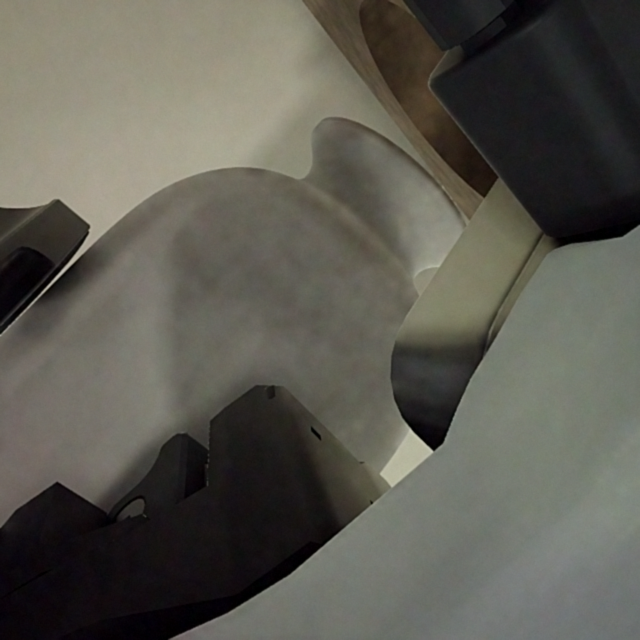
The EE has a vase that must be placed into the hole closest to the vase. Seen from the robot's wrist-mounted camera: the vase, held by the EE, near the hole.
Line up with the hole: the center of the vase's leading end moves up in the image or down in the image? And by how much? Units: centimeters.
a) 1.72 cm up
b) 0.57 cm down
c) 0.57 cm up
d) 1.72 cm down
c

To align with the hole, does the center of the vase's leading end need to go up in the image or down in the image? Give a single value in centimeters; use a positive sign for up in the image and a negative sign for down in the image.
0.57

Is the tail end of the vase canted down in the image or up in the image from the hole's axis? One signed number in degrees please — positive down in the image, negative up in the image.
7

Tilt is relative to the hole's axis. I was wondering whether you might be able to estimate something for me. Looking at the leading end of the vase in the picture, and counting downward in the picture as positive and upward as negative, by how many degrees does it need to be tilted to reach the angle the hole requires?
+7°

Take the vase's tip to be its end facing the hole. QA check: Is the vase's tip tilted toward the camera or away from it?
The tip is tilted 14° away from the camera.

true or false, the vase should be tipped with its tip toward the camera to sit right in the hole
true
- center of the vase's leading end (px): x=390, y=193
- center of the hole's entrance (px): x=444, y=115
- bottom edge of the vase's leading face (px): x=460, y=260
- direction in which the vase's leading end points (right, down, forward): [0.65, -0.75, 0.13]
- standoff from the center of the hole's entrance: 2.07 cm
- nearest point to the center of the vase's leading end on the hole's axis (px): x=374, y=174
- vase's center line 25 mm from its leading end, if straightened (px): x=309, y=263
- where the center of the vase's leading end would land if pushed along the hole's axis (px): x=459, y=134
